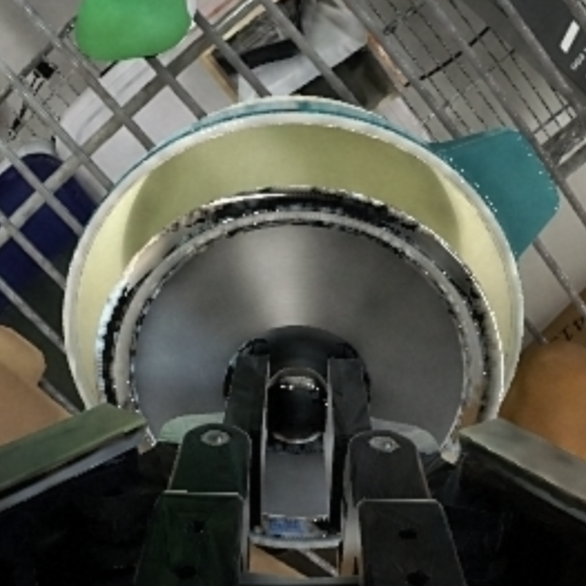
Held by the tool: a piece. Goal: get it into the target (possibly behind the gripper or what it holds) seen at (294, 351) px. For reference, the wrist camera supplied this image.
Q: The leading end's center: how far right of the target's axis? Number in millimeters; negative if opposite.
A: +0.7
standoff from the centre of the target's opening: 16.2 mm
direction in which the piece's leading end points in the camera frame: [0.00, -0.24, 0.97]
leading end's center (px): [298, 385]
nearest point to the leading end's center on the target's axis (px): [295, 385]
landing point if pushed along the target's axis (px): [296, 352]

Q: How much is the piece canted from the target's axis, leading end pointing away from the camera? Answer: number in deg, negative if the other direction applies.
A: +5

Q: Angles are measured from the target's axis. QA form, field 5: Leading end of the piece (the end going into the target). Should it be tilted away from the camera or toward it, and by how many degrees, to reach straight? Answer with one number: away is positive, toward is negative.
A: -5°
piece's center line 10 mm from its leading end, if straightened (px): [299, 409]
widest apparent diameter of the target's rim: 445 px
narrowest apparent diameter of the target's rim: 391 px
